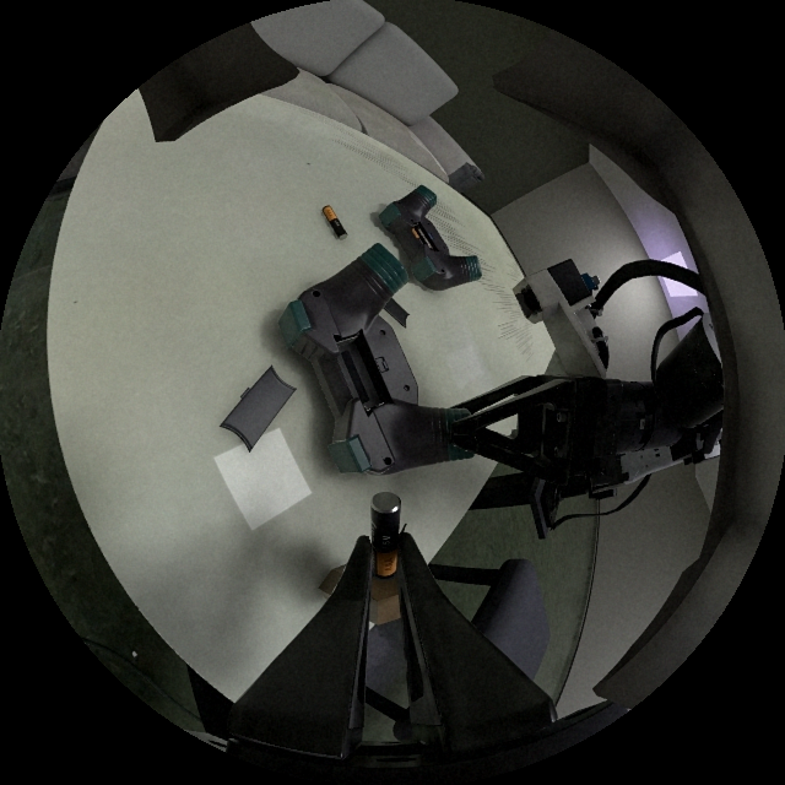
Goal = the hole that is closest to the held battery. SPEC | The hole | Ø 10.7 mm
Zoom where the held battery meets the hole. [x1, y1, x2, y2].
[330, 490, 460, 620]
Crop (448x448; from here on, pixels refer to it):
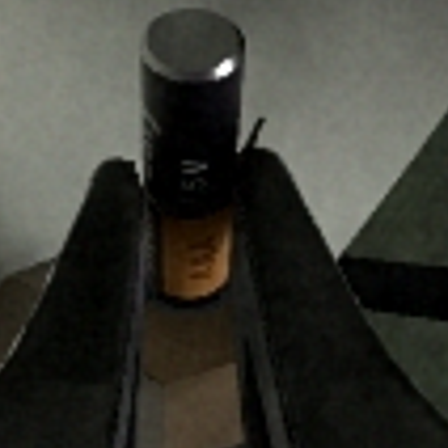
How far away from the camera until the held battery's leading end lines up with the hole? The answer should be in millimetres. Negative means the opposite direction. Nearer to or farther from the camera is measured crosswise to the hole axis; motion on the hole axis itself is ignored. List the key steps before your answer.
Leading end at (187, 278), hole at (187, 274)
Gap along the axis ≈ 1.4 mm
Pushed straight in, it lands at (187, 284)
Its miss has a component of 10.0 px towards the camera
Scale that way ≈ 6.32 px/mm
Offset = 10.0 / 6.32 = 1.6 mm
So: +1.6
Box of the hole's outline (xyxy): [145, 241, 230, 308]
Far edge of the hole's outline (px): (189, 241)
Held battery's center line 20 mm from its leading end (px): (189, 189)
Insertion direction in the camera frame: [-0.04, 0.93, 0.37]
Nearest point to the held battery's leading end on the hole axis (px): (187, 268)
